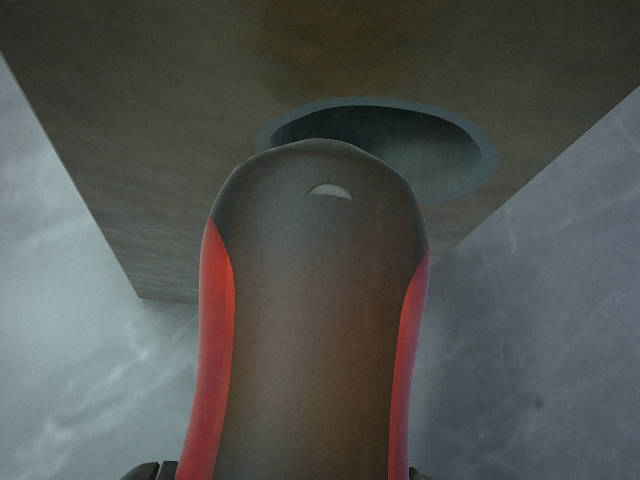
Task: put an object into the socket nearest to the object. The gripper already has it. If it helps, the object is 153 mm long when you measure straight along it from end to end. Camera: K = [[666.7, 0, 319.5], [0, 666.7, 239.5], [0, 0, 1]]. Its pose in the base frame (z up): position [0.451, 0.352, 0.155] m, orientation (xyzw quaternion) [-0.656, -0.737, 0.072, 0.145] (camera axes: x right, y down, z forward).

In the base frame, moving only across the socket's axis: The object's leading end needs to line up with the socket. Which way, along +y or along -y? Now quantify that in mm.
+y, 6 mm
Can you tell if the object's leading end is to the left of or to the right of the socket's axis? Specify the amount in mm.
left, 5 mm
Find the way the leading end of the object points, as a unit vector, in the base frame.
[-0.99, 0.00, 0.10]
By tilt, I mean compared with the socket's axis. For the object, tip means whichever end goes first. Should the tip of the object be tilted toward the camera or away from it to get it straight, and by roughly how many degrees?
Away from the camera, 5.8°
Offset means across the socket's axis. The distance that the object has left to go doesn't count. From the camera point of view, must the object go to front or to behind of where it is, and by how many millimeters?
To behind, 9 mm
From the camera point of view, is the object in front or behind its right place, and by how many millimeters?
In front, 9 mm
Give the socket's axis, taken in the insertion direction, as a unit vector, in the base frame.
[-1.00, 0.00, 0.00]
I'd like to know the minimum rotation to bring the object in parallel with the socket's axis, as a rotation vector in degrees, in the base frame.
[0, -6, 0]
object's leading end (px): [326, 154]
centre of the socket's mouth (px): [374, 161]
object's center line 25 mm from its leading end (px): [296, 436]
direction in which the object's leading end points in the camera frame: [0.10, -0.97, 0.21]
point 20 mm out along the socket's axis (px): [360, 348]
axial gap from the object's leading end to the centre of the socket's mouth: 4 mm
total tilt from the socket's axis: 5.8°
